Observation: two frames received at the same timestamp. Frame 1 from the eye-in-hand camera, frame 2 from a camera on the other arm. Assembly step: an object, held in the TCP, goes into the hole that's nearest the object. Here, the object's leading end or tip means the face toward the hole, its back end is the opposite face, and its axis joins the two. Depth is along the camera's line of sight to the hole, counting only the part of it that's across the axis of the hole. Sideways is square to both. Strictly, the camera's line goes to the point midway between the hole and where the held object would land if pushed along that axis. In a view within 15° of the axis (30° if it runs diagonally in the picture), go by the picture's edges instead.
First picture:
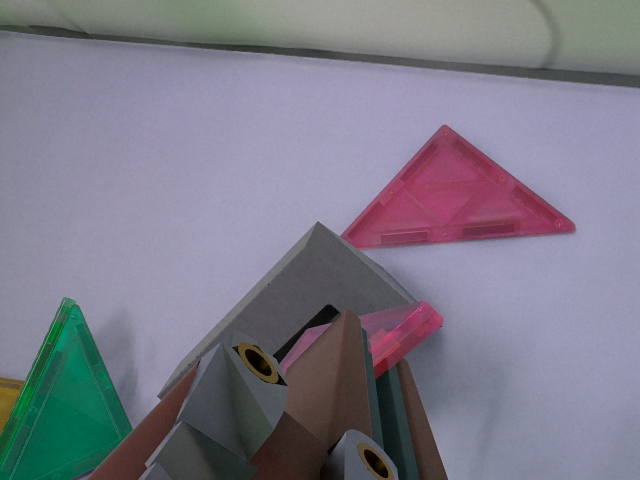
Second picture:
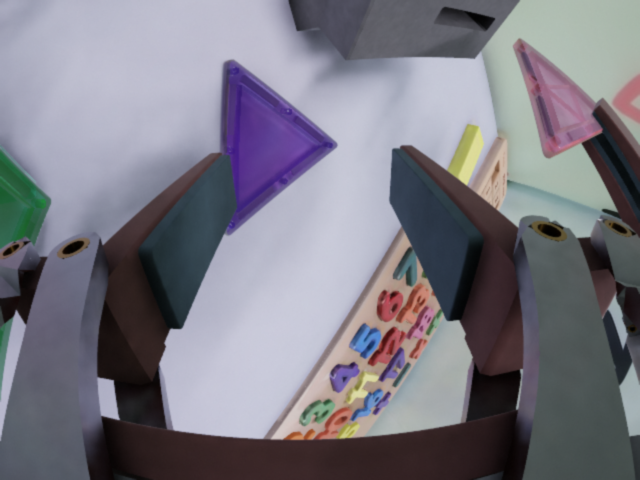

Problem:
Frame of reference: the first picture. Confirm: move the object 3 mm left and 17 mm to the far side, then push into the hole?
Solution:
Yes. It's already straight, so go ahead.
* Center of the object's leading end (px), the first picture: (314,335)
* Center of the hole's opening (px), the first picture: (299,348)
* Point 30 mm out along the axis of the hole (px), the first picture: (279,402)
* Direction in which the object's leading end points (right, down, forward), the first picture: [0.17, -0.35, 0.92]
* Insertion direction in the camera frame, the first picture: [0.17, -0.37, 0.92]
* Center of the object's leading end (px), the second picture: (516,42)
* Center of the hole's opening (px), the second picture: (467,20)
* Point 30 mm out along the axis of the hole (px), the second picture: (512,67)
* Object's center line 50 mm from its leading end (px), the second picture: (588,131)
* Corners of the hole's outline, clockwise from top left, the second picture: (443,6), (495,18), (485,31), (432,23)
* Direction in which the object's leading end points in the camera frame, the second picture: [-0.45, -0.87, 0.22]
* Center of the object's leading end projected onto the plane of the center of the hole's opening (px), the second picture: (492,17)
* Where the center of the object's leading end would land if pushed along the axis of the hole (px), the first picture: (323,309)
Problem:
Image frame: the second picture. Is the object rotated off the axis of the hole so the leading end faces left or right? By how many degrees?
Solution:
Left, 1°
